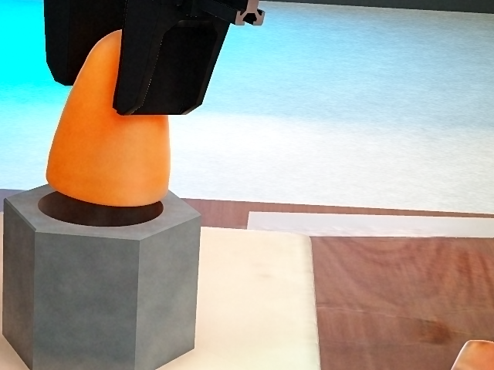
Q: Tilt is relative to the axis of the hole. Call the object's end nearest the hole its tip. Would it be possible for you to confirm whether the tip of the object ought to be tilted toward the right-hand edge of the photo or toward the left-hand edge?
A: It ought to be tilted toward the right-hand edge.
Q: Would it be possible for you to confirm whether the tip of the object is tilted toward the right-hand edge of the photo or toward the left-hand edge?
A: It is tilted toward the left-hand edge.
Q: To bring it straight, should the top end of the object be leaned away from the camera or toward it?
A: Lean it 2 degrees away from the camera.
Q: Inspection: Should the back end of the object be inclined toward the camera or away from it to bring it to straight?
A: The back end should be inclined 2° away from the camera.
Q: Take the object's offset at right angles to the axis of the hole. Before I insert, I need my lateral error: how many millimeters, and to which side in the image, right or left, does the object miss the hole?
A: 1.4 mm, right
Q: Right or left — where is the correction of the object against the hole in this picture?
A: Left
